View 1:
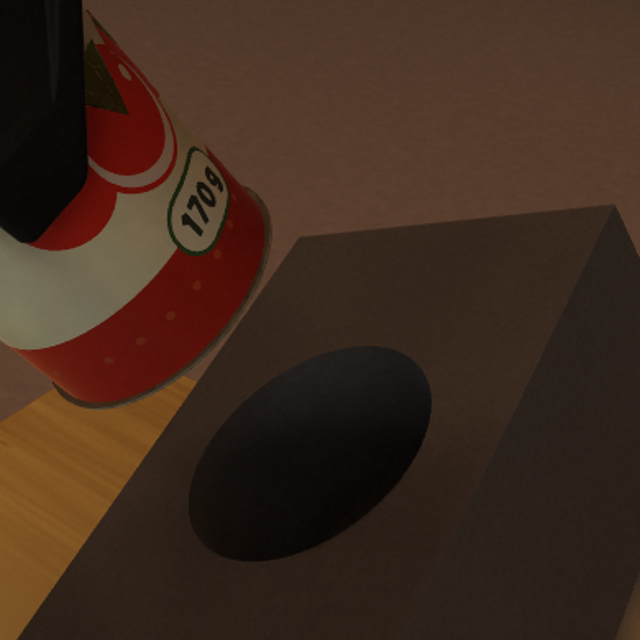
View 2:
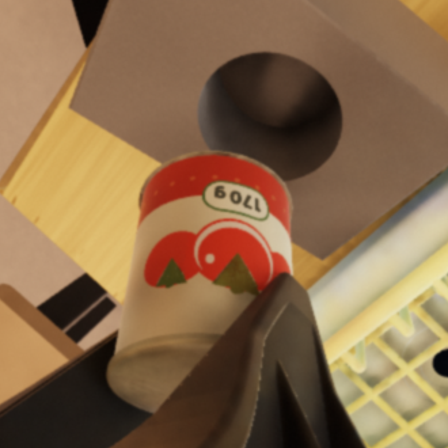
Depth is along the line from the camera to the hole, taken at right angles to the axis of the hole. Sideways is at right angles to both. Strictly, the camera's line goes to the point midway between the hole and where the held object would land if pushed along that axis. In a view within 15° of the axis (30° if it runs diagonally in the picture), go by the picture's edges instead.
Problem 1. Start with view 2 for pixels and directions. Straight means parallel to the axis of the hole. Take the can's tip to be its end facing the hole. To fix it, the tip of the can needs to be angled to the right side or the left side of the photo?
It needs to be angled to the right side.

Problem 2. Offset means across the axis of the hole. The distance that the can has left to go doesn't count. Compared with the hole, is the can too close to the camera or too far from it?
Too far

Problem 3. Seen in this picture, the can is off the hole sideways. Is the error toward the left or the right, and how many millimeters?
Toward the left, 8.2 mm
